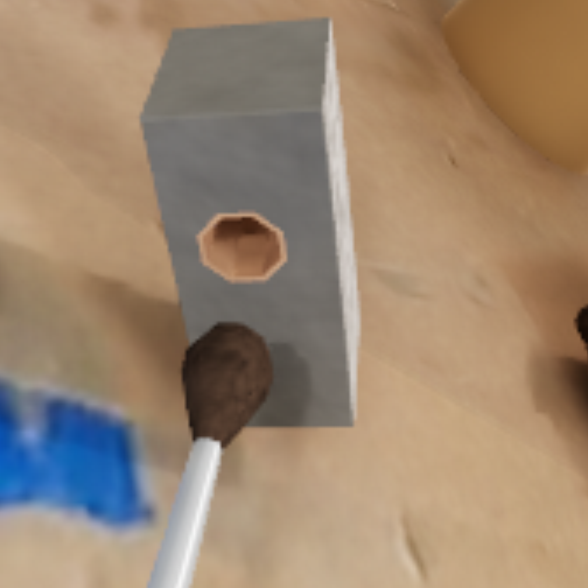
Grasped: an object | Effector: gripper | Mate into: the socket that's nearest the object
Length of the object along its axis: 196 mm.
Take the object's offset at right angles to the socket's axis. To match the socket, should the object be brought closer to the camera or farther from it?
Farther

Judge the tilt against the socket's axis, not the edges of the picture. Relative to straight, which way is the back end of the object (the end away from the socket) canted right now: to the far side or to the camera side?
Far side

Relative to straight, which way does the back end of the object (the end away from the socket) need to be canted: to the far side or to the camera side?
Camera side

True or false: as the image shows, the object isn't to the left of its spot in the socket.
True

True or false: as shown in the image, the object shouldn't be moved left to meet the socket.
False

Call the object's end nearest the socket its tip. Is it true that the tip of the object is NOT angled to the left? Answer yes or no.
yes

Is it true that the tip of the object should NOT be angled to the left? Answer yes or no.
no

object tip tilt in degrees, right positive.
3.4
